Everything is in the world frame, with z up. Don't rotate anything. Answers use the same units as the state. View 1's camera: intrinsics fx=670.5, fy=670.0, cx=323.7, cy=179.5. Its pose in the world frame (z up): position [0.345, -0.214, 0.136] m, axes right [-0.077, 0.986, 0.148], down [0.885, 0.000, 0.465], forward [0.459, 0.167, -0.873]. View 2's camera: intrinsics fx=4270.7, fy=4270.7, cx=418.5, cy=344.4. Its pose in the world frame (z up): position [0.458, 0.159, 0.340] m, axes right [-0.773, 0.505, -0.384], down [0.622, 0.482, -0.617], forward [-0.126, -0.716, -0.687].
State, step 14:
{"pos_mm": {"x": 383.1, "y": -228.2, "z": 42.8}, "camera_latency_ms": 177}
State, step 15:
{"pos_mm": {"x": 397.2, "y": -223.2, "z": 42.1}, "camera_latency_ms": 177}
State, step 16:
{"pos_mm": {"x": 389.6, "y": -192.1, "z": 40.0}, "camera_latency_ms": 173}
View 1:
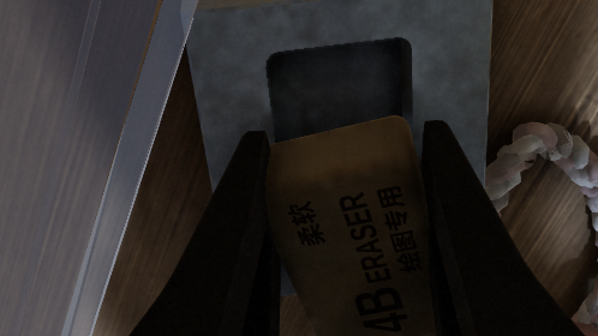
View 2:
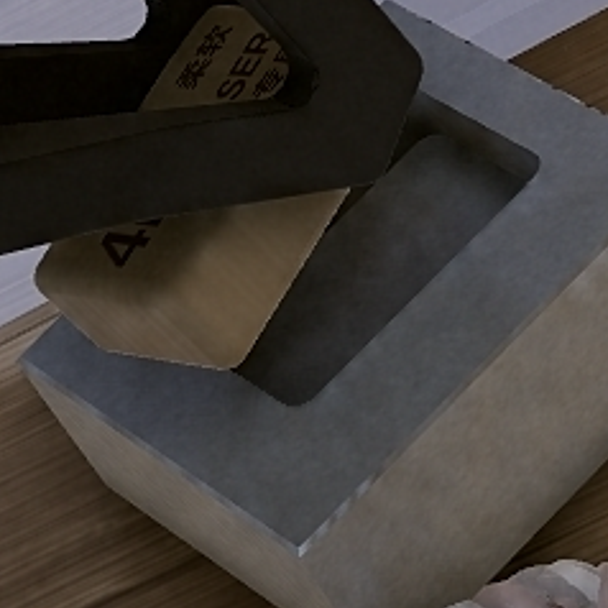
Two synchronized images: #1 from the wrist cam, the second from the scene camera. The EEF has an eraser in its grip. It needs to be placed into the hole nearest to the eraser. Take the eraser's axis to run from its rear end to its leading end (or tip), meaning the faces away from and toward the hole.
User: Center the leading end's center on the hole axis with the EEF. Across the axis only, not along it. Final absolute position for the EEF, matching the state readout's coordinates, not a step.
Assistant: {"x": 381.9, "y": -193.3, "z": 40.0}

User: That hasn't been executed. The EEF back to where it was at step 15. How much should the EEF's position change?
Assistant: {"x": 7.6, "y": -31.1, "z": 2.1}
